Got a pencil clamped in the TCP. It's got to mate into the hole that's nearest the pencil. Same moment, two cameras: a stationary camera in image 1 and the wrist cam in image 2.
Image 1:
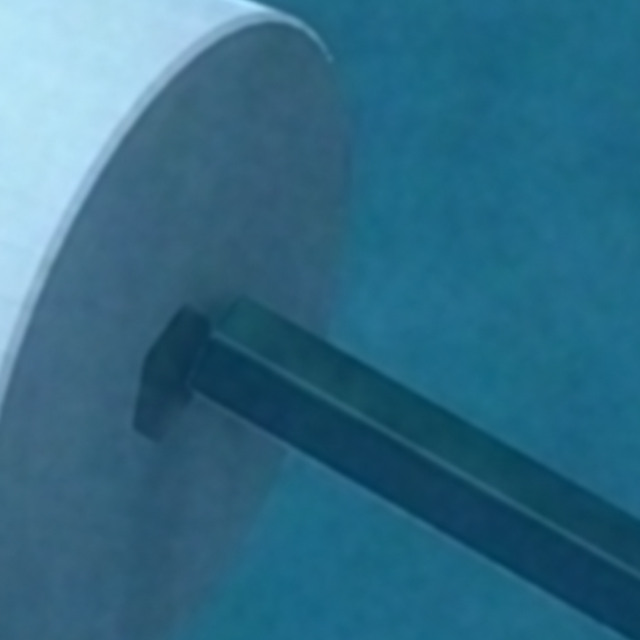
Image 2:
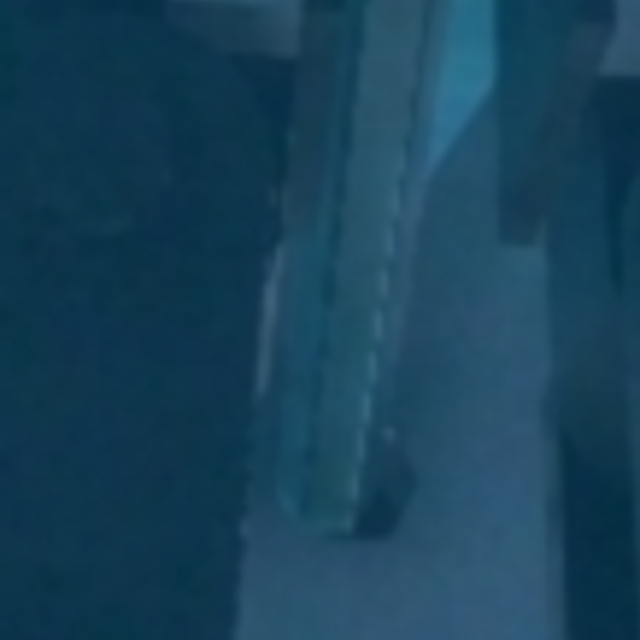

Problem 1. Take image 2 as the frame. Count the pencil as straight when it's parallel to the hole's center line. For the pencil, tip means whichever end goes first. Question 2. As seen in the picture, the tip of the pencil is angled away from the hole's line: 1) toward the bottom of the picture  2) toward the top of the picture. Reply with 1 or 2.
1

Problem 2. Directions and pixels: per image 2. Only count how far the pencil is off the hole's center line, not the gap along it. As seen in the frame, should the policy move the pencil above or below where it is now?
Above

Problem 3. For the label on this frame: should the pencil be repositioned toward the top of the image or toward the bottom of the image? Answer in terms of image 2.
Top

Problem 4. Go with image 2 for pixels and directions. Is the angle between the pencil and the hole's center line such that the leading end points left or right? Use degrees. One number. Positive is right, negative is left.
0

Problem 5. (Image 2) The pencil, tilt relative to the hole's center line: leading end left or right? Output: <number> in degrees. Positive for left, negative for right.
0
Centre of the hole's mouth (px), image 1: [171, 373]
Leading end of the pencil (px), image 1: [216, 342]
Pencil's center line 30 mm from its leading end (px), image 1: [590, 556]
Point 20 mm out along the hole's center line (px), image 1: [425, 468]
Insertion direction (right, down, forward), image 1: [-0.86, -0.31, 0.40]
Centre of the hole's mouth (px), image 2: [356, 480]
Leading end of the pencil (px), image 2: [326, 492]
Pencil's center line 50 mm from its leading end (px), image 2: [373, 112]
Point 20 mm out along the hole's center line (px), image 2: [372, 413]
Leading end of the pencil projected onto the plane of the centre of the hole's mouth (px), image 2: [324, 498]
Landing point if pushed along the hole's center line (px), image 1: [189, 332]

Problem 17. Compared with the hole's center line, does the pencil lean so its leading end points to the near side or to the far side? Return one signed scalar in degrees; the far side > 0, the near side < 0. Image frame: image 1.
-12
